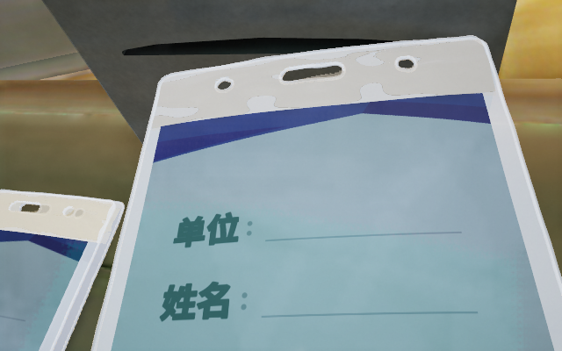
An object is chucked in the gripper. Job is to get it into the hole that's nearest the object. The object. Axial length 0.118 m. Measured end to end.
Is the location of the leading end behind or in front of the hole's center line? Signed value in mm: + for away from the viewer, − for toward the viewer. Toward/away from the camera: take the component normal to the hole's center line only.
-8
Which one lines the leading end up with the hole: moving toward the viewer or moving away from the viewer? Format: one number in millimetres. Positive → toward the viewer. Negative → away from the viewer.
-8
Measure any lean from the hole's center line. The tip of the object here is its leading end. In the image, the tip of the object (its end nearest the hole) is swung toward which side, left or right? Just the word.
left
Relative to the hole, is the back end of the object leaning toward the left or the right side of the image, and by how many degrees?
Toward the right side, 9 degrees
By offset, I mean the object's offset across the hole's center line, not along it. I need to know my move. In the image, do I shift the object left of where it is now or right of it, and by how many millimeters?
Left of it, 14 mm
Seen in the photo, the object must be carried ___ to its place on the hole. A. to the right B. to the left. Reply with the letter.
B
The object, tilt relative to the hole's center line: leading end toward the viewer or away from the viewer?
Away
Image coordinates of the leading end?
x=312, y=54
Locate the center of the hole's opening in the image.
x=253, y=46
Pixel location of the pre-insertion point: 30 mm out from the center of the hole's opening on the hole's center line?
x=222, y=142
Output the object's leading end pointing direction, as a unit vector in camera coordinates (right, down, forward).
[0.03, -0.83, 0.56]
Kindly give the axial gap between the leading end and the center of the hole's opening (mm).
6 mm
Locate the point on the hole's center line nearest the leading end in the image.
x=248, y=62
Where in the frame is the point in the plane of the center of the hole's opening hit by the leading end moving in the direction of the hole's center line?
x=316, y=37
